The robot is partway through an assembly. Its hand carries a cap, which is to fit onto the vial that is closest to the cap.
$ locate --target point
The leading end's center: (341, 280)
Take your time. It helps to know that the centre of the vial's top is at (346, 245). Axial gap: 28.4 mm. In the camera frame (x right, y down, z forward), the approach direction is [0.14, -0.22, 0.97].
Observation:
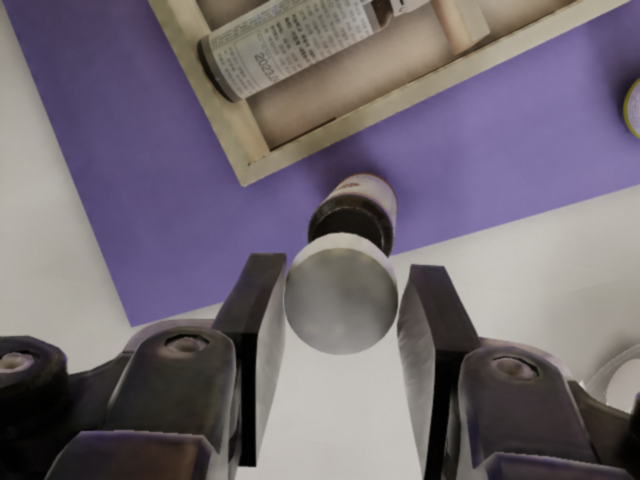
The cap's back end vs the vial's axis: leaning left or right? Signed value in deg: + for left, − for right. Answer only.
-5

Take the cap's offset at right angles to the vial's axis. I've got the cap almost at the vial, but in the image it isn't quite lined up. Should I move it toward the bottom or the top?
top

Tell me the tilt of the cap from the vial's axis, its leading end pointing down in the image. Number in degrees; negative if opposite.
-1
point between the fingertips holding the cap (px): (340, 303)
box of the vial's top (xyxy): [311, 210, 381, 279]
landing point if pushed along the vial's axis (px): (353, 249)
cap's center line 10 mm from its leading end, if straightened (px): (336, 296)
